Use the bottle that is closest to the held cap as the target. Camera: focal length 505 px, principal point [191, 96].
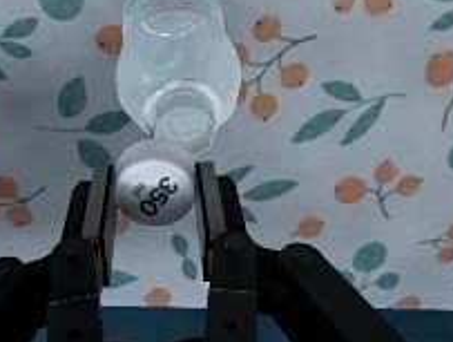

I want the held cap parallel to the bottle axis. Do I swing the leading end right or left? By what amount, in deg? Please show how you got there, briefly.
Leading end at [156, 171]
10 mm back along its center line: [155, 188]
If it were straight, that would be at [156, 188]
The difference has a component of 1.6 px left
At about 2.79 px/mm, that's 1.6 / 2.79 = 0.6 mm
Its back end leans asin(0.6 / 10) = 3° that way, so its leading end points right
=> Left, 3 degrees
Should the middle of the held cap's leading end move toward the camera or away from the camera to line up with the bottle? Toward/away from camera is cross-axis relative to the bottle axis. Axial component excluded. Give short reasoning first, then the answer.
Leading end at [156, 171], bottle at [185, 133]
Gap along the axis ≈ 7.5 mm
Pushed straight on, it lands at [156, 160]
Its miss has a component of 24.4 px away from the camera
Scale that way ≈ 2.18 px/mm
Offset = 24.4 / 2.18 = 11.2 mm
=> Toward
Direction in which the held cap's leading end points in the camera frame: [-0.01, -0.46, 0.89]
